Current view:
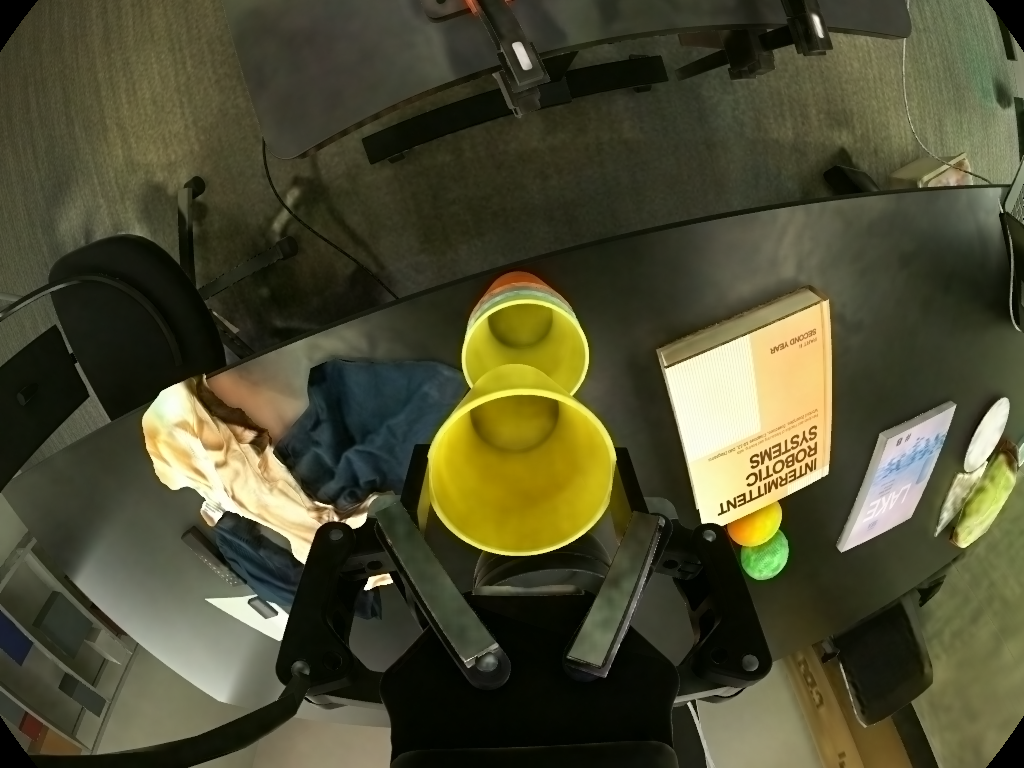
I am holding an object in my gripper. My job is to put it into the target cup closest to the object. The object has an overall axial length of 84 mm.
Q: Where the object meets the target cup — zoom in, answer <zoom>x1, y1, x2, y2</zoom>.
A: <zoom>330, 280, 670, 620</zoom>
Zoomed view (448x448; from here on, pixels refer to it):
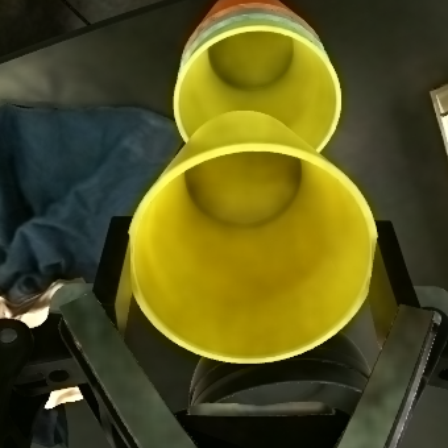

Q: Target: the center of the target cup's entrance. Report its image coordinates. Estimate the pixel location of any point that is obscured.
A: (258, 107)

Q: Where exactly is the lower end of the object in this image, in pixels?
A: (242, 170)

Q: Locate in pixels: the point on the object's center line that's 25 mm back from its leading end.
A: (245, 191)

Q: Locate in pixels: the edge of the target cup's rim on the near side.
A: (252, 30)

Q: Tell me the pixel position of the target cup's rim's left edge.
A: (178, 113)

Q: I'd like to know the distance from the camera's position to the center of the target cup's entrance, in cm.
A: 25.7 cm

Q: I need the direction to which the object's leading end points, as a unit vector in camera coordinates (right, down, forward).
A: [-0.03, -0.29, 0.96]

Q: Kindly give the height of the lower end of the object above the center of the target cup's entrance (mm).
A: 23

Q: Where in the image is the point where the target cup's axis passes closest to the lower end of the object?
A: (260, 130)

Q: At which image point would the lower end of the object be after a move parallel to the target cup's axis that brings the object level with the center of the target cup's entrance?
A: (241, 145)

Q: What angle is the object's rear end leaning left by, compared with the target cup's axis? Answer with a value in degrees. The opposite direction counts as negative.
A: -1

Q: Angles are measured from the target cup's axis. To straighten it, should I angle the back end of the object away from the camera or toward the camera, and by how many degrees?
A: Away from the camera, 12 degrees

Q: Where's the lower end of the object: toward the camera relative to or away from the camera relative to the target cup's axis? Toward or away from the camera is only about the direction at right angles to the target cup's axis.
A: away

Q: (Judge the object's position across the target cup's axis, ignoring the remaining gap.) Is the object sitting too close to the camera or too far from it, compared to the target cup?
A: Too far
